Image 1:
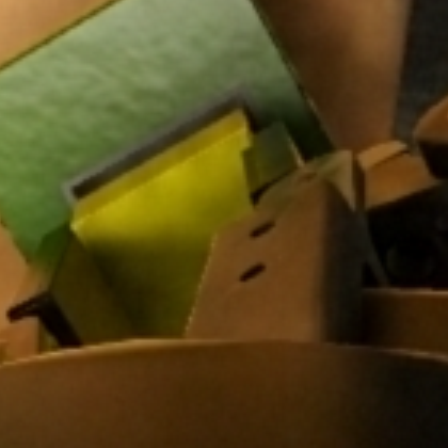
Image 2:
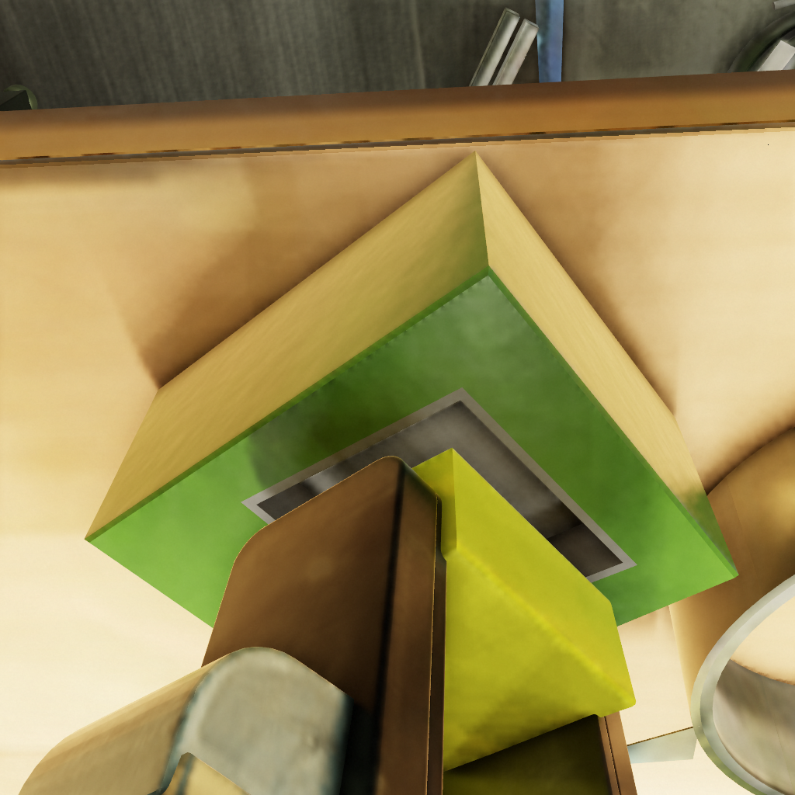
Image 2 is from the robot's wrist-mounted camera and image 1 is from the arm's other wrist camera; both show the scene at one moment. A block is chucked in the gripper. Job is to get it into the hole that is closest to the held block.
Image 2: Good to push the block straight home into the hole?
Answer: No. Tilt the block's back end 2.1 degrees away from the viewer, pivoting on its leading end. Then guide it straight in.
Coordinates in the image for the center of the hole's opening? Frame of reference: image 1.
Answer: (194, 220)
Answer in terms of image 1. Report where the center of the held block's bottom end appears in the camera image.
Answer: (194, 226)
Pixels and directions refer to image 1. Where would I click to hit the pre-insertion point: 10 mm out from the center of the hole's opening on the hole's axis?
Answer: (193, 238)
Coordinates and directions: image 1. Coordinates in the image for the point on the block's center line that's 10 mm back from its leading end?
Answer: (195, 246)
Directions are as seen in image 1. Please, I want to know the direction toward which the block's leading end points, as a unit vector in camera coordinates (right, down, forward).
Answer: [-0.02, -0.34, 0.94]
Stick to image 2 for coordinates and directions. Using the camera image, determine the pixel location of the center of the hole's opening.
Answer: (442, 534)
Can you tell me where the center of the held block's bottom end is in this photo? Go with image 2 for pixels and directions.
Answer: (437, 570)
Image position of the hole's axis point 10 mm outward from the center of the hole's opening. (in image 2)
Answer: (443, 600)
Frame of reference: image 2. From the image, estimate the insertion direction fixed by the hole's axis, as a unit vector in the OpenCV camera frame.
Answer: [0.04, -0.59, 0.80]
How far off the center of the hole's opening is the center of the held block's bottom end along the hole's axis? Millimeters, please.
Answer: 5.7 mm
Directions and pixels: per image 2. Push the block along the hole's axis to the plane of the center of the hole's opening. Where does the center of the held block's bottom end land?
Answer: (437, 533)
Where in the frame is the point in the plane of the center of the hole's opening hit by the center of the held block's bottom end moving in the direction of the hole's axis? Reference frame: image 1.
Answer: (195, 217)
